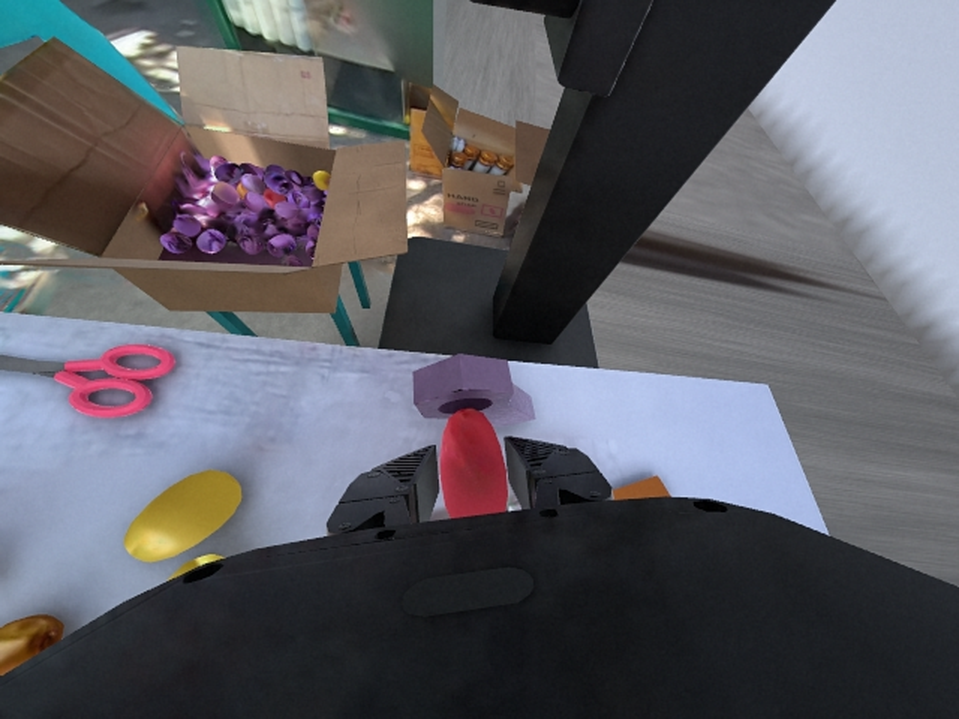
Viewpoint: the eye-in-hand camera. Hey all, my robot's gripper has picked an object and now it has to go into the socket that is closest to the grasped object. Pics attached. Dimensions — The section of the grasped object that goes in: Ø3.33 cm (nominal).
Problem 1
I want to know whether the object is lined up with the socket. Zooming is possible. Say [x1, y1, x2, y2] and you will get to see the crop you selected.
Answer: [350, 350, 530, 530]
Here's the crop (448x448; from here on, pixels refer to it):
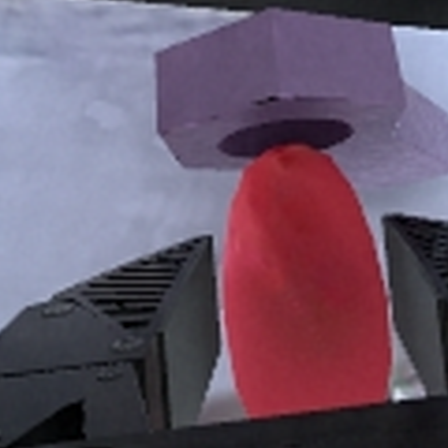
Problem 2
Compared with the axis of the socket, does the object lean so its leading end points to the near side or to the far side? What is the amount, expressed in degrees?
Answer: 0 degrees
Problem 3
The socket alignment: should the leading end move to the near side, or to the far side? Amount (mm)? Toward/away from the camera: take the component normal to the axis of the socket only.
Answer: Can't tell exactly from this view: somewhere between 9.0 mm to the near side and 6.0 mm to the far side. A closer look or another angle would help.
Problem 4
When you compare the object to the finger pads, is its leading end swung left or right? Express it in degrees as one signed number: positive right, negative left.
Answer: -2
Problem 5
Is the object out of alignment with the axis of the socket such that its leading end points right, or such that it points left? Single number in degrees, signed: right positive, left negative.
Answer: 0
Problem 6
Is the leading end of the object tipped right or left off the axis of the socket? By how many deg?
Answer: 0 degrees
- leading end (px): (286, 148)
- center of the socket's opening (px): (286, 140)
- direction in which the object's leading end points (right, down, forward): [-0.14, -0.89, 0.42]
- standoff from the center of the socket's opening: 0.6 mm
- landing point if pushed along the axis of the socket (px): (286, 146)
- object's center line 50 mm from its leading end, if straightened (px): (310, 360)
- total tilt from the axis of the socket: 1 degree
